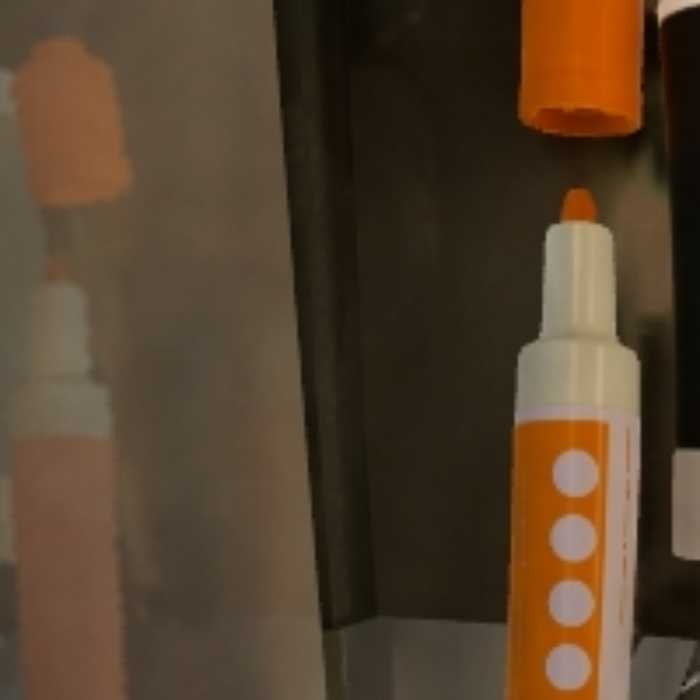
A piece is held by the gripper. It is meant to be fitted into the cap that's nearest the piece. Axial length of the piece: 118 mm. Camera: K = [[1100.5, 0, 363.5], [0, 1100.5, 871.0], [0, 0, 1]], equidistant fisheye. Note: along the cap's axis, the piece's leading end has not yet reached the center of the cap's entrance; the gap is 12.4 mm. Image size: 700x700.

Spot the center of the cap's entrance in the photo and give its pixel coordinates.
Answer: [579, 122]

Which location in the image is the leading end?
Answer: [579, 190]

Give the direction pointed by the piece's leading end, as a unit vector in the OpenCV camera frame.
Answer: [0.03, -0.97, -0.24]

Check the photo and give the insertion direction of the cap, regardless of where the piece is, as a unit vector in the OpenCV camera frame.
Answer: [0.03, -0.91, -0.42]

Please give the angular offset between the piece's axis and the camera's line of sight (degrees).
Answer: 68.2 degrees

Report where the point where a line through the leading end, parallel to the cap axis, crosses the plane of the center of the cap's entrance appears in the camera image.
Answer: [581, 110]

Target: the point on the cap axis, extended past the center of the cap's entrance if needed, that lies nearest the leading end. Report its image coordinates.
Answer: [577, 199]

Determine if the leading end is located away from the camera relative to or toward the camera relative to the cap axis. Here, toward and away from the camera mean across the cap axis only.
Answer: toward

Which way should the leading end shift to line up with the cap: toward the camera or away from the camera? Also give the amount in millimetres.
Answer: away, 7.0 mm

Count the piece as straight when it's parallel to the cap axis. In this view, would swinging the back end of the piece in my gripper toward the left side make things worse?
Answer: No

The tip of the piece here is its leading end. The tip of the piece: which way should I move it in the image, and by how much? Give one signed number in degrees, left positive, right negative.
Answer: -2.0°

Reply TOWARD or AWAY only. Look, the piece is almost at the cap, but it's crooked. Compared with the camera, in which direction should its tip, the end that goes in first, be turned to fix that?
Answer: TOWARD

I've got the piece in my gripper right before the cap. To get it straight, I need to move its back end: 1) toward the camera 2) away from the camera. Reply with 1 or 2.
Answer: 2

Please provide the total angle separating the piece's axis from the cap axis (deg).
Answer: 10.6 degrees
